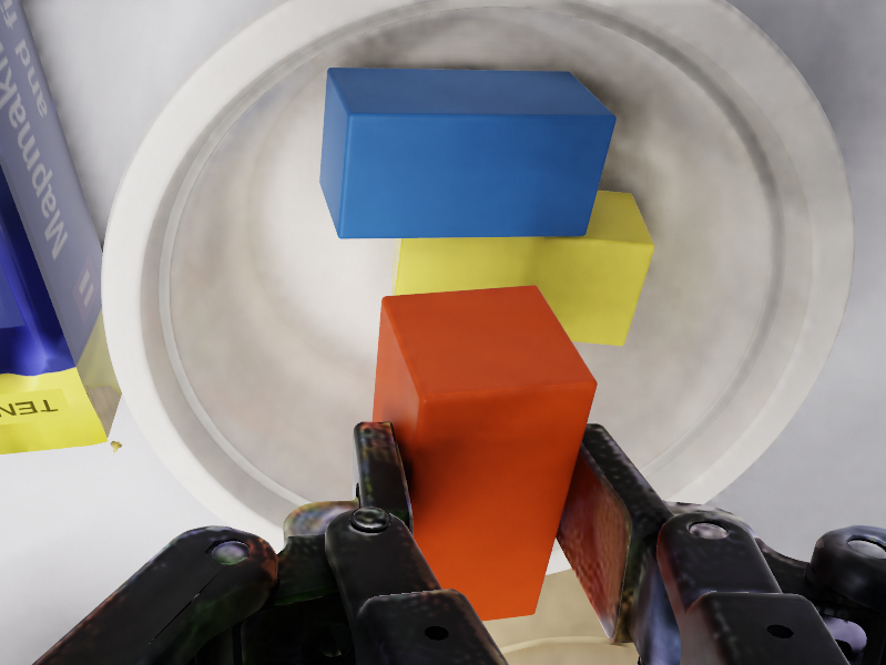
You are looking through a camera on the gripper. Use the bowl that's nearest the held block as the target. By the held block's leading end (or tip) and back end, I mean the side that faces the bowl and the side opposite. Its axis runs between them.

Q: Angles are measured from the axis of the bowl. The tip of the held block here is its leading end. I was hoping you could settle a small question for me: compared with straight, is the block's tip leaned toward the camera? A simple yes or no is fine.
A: Yes
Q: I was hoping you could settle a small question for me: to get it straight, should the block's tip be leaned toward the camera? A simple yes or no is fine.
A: No
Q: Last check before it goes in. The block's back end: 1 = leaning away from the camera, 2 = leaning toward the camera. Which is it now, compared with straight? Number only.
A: 1
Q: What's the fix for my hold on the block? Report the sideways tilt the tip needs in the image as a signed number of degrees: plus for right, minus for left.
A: 10°
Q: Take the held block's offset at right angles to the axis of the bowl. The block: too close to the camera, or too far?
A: Too far
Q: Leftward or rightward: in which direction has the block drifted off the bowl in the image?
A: Leftward
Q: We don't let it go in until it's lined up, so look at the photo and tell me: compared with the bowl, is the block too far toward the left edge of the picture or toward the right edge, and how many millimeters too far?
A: Toward the left edge, 7.6 mm
